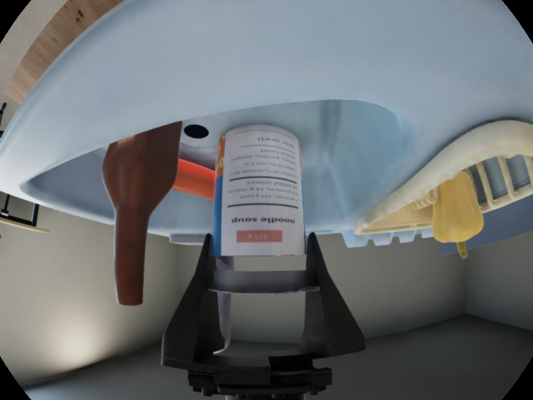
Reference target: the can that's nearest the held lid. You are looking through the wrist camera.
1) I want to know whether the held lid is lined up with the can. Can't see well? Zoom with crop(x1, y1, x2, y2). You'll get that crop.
crop(170, 210, 340, 380)
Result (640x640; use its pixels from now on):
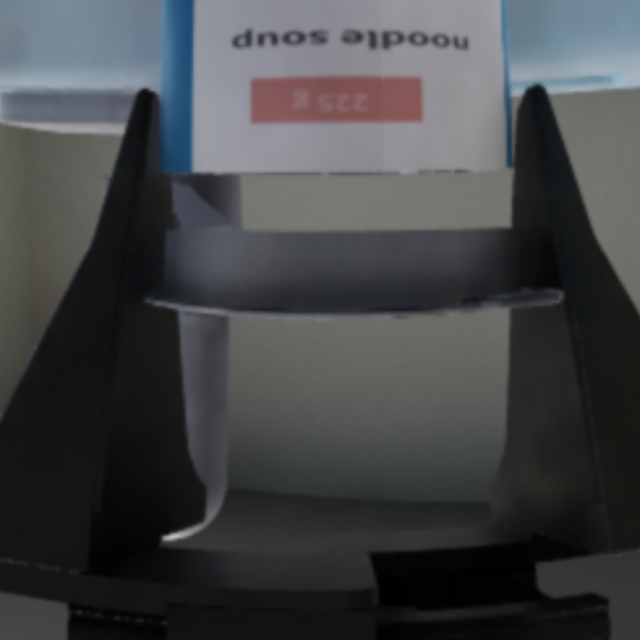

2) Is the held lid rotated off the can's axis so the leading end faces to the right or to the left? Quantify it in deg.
0 degrees

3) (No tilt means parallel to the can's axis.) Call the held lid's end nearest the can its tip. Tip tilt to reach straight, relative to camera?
5° toward the camera.

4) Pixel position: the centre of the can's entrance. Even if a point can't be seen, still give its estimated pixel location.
[336, 173]

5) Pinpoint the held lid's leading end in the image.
[341, 233]

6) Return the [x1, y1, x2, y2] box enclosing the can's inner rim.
[165, 168, 507, 174]

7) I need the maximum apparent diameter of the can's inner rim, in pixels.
343

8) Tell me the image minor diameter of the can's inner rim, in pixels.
6

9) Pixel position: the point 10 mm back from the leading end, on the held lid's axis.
[342, 291]

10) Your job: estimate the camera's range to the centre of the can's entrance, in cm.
14.3 cm

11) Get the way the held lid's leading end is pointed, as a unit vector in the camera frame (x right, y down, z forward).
[-0.02, -0.94, 0.35]

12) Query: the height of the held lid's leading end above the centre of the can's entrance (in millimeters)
10.4

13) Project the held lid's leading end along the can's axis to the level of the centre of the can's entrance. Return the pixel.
[340, 173]
